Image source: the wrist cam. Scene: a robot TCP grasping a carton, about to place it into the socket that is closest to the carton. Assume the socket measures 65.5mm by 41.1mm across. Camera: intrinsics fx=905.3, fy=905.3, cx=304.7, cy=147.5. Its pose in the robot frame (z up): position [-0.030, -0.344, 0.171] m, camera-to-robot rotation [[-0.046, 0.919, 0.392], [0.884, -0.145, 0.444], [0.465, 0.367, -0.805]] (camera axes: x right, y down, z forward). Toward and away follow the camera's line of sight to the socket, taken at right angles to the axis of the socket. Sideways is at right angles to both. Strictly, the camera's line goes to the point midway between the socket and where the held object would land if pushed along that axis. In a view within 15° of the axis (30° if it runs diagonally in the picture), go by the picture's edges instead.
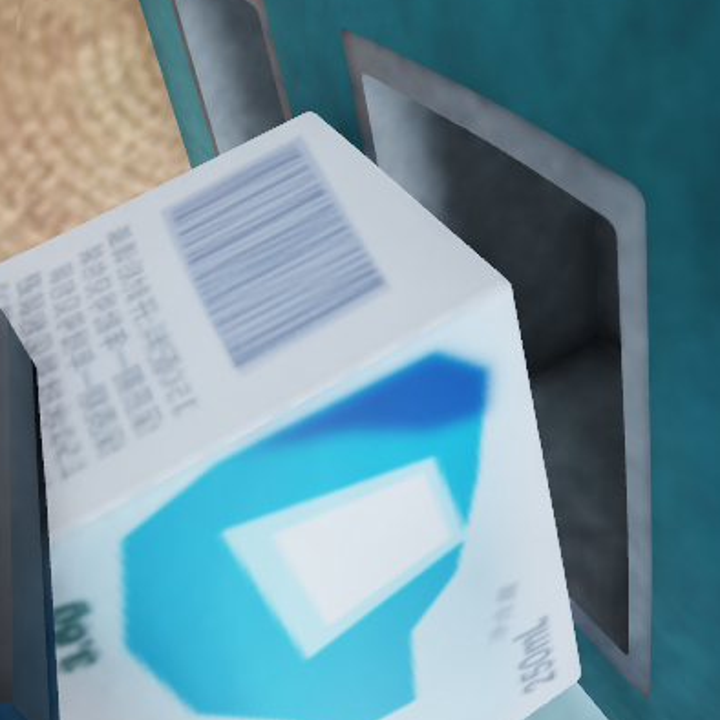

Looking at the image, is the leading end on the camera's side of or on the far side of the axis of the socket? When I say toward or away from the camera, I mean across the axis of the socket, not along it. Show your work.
Leading end at (450, 393), socket at (495, 366)
Gap along the axis ≈ 5.7 mm
Pushed straight in, it lands at (488, 370)
Its miss has a component of 7.4 px away from the camera
Scale that way ≈ 3.24 px/mm
Offset = 7.4 / 3.24 = 2.3 mm
Answer: far side
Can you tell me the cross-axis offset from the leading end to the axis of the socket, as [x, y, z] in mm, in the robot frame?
[-1.7, -0.5, 1.5]
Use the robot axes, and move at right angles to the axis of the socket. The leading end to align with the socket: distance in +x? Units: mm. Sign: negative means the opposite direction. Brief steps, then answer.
Move down in the image ≈ 0.0 mm, along [0.61, 0.18, 0.77]
Move away from the camera ≈ -2.3 mm, along [0.74, 0.21, -0.64]
x: 0.0 × 0.61 + -2.3 × 0.74 = -1.7 mm
Answer: -1.7
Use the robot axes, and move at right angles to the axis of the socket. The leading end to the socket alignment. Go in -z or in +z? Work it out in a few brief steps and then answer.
Move down in the image ≈ 0.0 mm, along [0.61, 0.18, 0.77]
Move away from the camera ≈ -2.3 mm, along [0.74, 0.21, -0.64]
z: 0.0 × 0.77 + -2.3 × -0.64 = 1.5 mm
Answer: +z
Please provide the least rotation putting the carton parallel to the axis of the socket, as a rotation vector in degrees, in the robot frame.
[-3, -1, -4]
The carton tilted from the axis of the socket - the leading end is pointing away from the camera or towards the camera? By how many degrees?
5° towards
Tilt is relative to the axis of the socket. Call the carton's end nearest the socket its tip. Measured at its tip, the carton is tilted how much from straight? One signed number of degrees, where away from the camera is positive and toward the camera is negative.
-5°
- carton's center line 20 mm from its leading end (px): (300, 479)
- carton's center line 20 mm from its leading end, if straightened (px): (303, 479)
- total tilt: 5°
